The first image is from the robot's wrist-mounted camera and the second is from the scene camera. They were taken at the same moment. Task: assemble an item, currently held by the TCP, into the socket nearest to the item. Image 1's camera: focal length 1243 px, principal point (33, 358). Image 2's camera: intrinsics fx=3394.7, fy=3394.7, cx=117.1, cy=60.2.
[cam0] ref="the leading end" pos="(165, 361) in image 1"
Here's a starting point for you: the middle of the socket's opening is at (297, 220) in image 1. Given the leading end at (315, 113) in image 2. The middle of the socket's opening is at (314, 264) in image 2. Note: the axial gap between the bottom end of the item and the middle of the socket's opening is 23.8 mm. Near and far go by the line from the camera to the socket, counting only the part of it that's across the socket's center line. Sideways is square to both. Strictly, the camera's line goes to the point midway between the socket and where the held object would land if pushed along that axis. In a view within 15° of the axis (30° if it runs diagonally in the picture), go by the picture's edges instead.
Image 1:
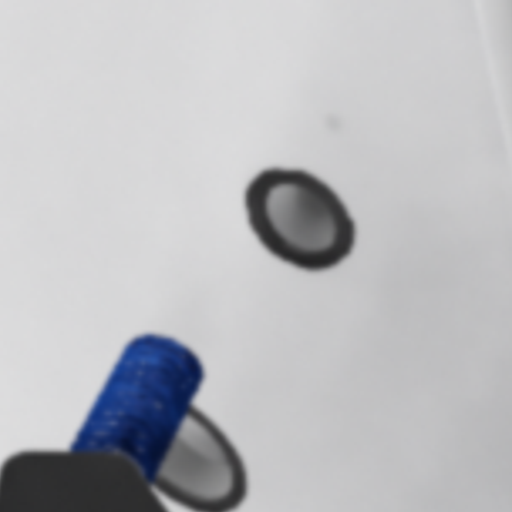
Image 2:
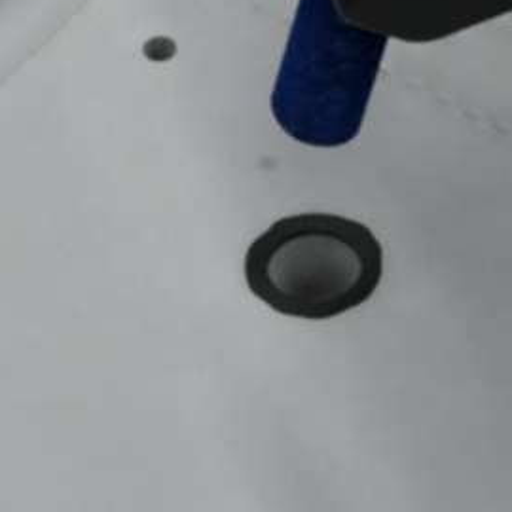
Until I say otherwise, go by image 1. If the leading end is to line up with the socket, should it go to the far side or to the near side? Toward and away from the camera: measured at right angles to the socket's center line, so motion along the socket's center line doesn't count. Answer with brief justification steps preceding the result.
Image 1: leading end at (165, 361), socket at (297, 220)
Image 2: leading end at (315, 113), socket at (314, 264)
Let g be the gap along the axis, d the offset away from image 1's camera, and s the offset to the right in image 1
s ≈ 0.5 mm
In image 1 it looks 18.6 mm out along the axis: 0.7 g + 0.71 d = 18.6
In image 2 it looks 13.2 mm out along the axis: 0.64 g - 0.77 d = 13.2
Solving: g = 23.9 mm, d = 2.7 mm
So: near side

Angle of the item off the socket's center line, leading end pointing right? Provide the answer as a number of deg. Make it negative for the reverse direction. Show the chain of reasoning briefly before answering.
Leading end at (165, 361)
10 mm back along its center line: (124, 435)
If it were straight, that would be at (104, 422)
The difference has a component of 23.1 px right
At about 10.68 px/mm, that's 23.1 / 10.68 = 2.2 mm
Its back end leans asin(2.2 / 10) = 13° that way, so its leading end points left
So: -13
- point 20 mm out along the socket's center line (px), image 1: (194, 324)
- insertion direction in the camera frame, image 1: [0.62, -0.58, 0.53]
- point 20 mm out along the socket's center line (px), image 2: (310, 121)
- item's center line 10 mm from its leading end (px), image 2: (337, 33)
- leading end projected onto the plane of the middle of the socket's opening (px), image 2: (320, 286)
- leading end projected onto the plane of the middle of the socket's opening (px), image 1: (289, 235)
